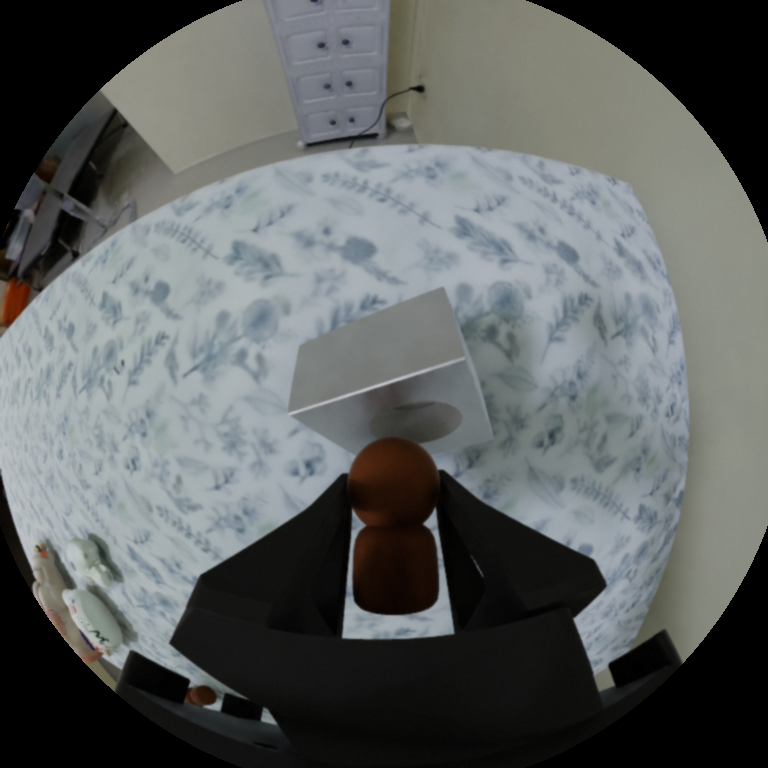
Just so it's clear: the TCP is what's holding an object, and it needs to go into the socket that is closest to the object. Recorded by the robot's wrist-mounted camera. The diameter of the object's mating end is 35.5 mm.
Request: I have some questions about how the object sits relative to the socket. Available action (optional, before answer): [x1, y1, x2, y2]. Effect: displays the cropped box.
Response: [240, 330, 530, 620]
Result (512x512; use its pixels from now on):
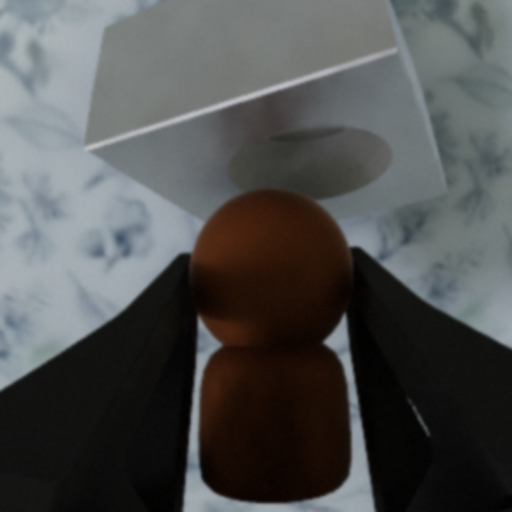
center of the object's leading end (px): x=268, y=190
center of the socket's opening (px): x=310, y=169
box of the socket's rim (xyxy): [227, 125, 392, 201]
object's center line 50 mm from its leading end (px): x=274, y=411
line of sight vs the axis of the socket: 63.9 deg
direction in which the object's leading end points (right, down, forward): [-0.02, -0.89, 0.46]
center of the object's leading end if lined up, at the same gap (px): x=311, y=174
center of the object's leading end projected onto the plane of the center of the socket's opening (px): x=268, y=185
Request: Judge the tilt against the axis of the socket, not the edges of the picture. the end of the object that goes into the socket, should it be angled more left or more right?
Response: left
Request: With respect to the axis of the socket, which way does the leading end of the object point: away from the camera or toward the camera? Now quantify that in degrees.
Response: toward, 7.7 deg
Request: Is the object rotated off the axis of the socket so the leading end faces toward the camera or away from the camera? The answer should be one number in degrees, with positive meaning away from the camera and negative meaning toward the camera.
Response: -7.7
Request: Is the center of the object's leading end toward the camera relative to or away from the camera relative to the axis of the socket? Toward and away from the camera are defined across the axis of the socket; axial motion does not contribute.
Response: away
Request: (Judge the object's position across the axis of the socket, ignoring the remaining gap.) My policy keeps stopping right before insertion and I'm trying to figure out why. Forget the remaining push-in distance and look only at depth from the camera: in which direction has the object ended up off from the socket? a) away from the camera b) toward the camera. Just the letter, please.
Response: a
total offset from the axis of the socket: 11.8 mm
